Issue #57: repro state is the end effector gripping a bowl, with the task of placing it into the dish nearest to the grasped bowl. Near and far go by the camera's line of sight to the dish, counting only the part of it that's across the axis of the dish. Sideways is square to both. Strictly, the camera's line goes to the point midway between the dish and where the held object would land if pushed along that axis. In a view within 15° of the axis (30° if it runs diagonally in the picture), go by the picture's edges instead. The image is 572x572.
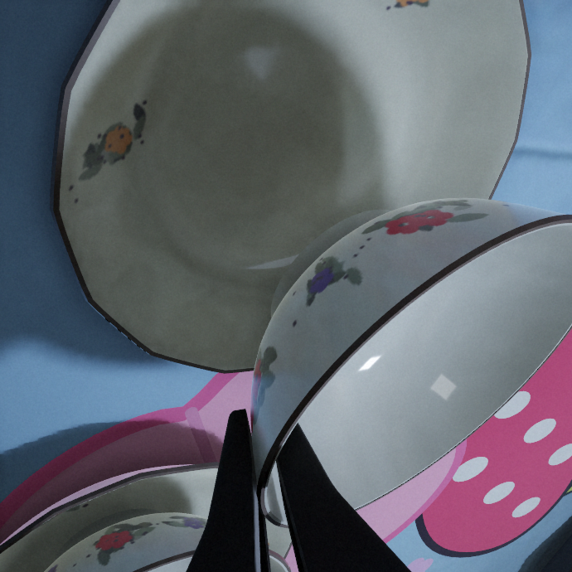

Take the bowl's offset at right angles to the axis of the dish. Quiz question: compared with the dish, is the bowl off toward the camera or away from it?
Away from it
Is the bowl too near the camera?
No
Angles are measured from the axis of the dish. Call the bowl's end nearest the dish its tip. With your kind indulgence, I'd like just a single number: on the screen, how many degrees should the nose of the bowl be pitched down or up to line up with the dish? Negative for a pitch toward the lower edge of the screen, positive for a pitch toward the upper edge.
-2°
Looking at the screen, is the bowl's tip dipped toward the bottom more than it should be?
No
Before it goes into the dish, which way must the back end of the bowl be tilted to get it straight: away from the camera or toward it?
The back end must be tilted 11° toward the camera.
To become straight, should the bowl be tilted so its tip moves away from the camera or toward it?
It should be tilted so its tip moves away from the camera.
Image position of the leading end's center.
(342, 277)
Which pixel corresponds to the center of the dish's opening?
(325, 169)
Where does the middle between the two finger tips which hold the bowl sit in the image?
(258, 417)
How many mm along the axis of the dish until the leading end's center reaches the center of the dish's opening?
7.2 mm
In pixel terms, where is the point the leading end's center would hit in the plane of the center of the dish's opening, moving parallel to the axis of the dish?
(326, 261)
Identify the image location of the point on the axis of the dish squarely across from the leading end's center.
(342, 184)
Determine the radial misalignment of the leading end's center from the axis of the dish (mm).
25.5
